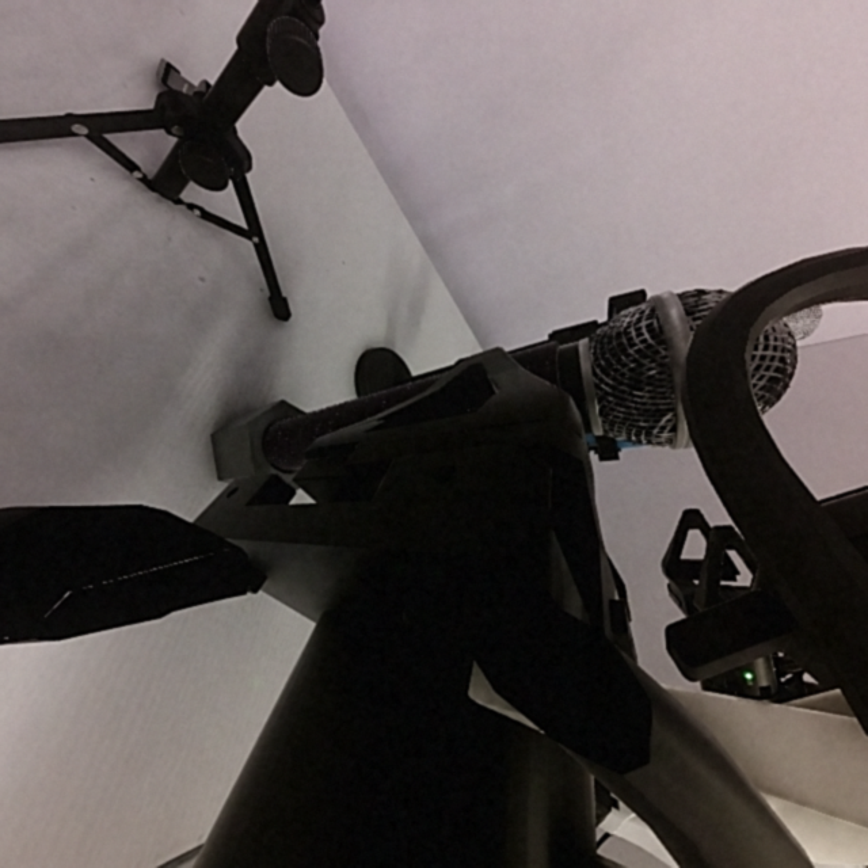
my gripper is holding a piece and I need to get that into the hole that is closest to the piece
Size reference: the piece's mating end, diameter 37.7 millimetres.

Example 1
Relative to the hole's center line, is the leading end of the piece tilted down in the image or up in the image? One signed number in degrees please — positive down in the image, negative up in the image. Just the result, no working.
-1

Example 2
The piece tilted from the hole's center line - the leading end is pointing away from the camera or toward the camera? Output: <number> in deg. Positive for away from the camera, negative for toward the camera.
1

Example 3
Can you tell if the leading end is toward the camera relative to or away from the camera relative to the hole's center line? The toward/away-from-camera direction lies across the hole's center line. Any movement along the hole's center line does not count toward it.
toward

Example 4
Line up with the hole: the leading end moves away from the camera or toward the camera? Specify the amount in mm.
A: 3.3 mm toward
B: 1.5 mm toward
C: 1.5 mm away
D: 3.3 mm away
D
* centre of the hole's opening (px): x=290, y=444
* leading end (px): x=289, y=444
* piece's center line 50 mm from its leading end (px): x=337, y=435
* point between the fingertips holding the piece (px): x=505, y=396
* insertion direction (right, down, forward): [-0.85, 0.14, 0.50]
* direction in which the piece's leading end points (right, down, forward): [-0.85, 0.13, 0.51]
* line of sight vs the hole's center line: 35°
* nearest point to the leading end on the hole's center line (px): x=293, y=444
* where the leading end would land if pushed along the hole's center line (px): x=286, y=445
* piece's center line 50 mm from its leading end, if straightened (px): x=338, y=434
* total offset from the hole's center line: 3.3 mm
